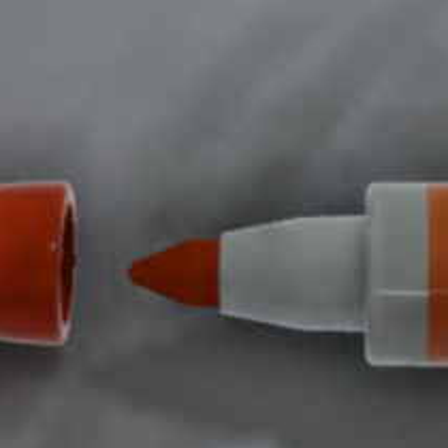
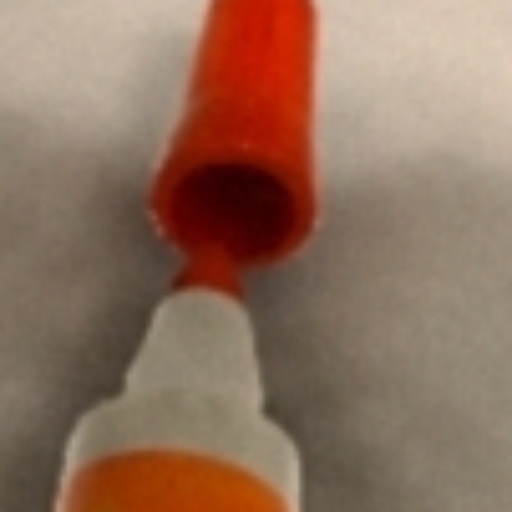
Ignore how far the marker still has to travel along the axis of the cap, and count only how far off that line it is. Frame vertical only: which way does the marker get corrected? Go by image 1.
Toward the top

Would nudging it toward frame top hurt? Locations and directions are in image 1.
No

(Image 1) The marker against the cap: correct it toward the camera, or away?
away

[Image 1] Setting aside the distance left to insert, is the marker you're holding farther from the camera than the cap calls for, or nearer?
Nearer

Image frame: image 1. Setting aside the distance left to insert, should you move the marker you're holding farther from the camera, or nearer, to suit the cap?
Farther
